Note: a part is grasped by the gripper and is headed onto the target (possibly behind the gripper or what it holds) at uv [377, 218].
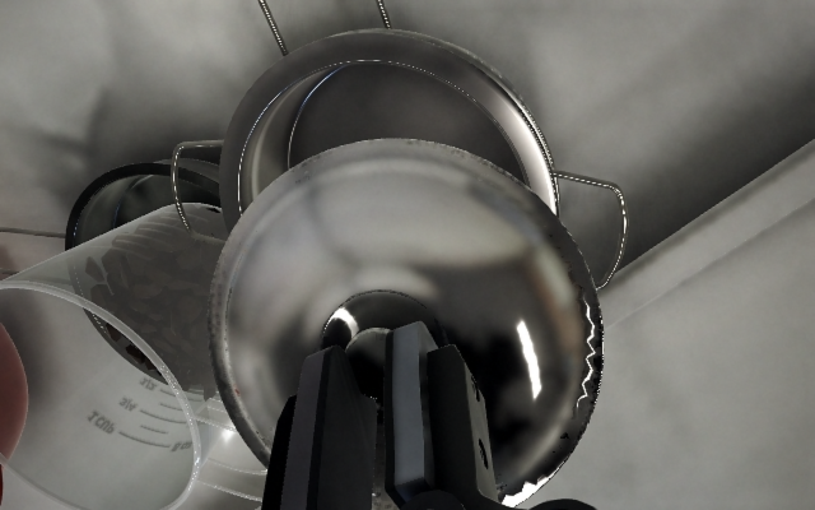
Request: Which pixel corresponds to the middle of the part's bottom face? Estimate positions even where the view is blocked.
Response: [394, 343]

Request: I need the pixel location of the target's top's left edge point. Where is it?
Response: [217, 202]

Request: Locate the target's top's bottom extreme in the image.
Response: [381, 364]

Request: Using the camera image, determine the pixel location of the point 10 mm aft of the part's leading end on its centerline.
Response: [384, 356]

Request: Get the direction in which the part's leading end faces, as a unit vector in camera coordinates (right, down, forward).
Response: [0.19, -0.14, 0.97]

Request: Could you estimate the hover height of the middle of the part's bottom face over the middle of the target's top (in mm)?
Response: 38.0

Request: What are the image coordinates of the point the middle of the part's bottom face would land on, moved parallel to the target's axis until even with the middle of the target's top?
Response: [430, 270]

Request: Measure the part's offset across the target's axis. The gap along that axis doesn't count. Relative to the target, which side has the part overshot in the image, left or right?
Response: Right

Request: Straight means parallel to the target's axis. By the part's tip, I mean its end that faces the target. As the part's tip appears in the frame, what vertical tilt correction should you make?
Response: Tip tilted up

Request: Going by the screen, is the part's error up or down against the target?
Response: The error is down on the screen.

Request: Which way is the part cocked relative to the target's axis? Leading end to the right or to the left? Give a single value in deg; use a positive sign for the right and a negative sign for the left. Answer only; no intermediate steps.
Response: -3

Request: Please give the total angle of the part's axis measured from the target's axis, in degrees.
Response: 18
